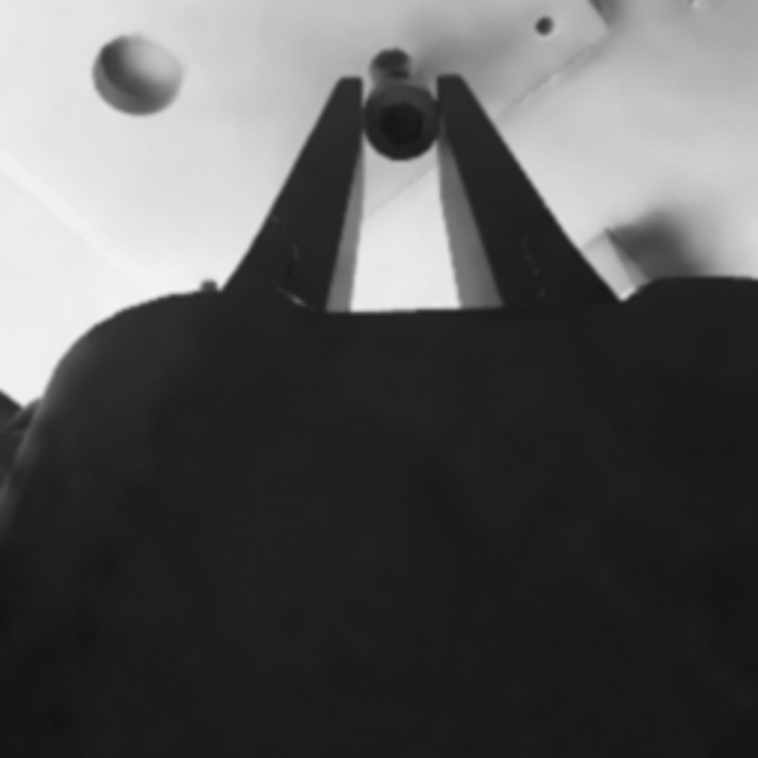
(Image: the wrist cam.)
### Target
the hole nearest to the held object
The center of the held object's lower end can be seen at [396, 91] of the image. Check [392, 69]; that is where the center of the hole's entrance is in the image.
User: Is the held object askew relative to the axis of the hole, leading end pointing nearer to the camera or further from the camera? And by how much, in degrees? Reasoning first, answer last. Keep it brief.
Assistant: If it were straight, the held object would be seen about 27° from end-on
It's seen about 11° from end-on
Its tail end leans 27 - 11 = 16° nearer to the camera, so its leading end points further from the camera
=> further, 16°
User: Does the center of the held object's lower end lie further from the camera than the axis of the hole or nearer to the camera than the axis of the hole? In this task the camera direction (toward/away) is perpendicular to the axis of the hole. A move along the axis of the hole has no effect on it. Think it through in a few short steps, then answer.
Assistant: Leading end at [396, 91], hole at [392, 69]
Gap along the axis ≈ 3.5 mm
Pushed straight in, it lands at [395, 83]
Its miss has a component of 13.6 px further from the camera
Scale that way ≈ 4.52 px/mm
Offset = 13.6 / 4.52 = 3.0 mm
=> further
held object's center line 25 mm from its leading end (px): [401, 119]
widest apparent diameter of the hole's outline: 45 px
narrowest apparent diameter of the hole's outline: 40 px
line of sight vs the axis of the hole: 26°
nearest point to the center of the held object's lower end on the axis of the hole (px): [393, 77]
